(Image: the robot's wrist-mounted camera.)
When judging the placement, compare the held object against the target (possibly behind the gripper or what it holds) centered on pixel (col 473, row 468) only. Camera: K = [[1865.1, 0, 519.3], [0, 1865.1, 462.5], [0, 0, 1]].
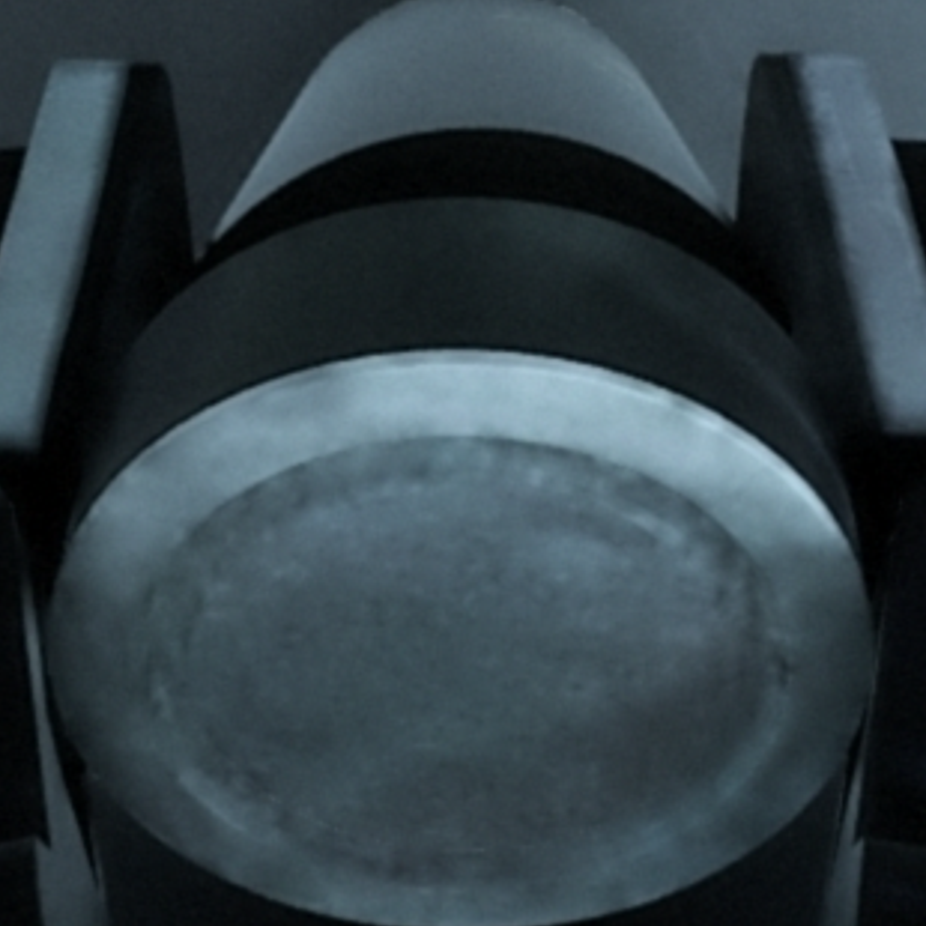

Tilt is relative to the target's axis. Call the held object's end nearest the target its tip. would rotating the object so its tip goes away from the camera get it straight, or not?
yes
